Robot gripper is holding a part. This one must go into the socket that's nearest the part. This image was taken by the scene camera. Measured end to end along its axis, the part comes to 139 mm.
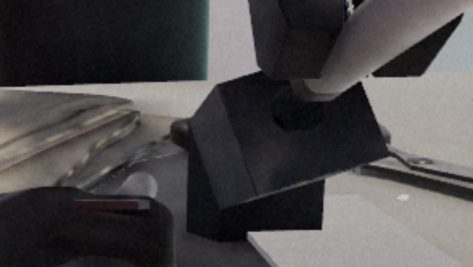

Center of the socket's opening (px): x=297, y=108
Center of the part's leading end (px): x=313, y=82
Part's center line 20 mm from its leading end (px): x=352, y=51
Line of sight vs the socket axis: 18°
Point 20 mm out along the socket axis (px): x=332, y=83
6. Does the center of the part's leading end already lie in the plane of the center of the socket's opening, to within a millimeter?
No
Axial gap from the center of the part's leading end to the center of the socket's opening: 0.008 m
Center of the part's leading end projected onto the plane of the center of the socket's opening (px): x=300, y=91
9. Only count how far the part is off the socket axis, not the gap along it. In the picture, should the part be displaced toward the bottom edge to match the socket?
Yes
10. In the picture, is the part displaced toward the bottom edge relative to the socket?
No
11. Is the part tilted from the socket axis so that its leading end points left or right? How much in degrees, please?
0°
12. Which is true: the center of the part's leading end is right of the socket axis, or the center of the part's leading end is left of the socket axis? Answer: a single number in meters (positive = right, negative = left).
+0.001
